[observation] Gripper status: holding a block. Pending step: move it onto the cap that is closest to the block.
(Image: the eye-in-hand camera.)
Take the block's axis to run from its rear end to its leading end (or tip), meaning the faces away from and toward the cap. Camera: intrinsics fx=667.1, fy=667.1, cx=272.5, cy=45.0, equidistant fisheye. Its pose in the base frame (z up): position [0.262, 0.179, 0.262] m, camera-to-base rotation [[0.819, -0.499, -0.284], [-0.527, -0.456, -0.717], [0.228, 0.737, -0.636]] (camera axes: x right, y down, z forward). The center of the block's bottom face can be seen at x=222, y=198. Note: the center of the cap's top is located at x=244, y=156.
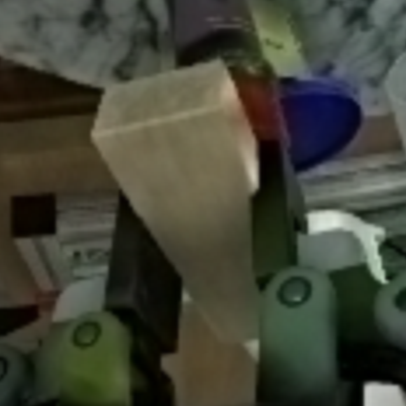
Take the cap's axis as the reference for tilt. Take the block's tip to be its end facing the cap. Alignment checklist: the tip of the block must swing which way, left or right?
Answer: left
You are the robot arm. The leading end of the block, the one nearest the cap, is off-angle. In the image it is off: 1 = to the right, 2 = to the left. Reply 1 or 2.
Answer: 1
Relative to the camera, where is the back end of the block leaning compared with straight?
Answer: Toward the camera
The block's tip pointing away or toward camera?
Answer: away
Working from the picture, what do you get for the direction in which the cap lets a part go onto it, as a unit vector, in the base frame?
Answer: [0.00, 0.00, -1.00]
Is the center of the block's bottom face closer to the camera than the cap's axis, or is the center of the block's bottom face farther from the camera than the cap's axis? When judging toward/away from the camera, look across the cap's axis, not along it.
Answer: Closer
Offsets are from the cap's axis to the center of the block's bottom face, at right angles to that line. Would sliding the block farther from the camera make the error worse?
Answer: No
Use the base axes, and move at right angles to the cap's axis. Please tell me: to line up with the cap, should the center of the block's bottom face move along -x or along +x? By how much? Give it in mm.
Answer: +x, 4.1 mm
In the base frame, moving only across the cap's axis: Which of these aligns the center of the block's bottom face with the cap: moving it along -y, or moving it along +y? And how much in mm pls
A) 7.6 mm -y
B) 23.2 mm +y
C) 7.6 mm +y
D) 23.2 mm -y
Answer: A
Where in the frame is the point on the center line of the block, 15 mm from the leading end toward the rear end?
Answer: x=221, y=249
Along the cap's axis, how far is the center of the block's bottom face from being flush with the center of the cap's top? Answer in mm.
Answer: 12.5 mm
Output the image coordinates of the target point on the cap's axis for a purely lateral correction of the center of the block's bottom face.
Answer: x=255, y=200
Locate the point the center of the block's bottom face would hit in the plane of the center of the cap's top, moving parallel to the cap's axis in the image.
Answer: x=212, y=152
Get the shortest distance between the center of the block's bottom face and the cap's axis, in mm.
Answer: 8.7 mm
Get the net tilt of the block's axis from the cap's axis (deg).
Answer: 19°
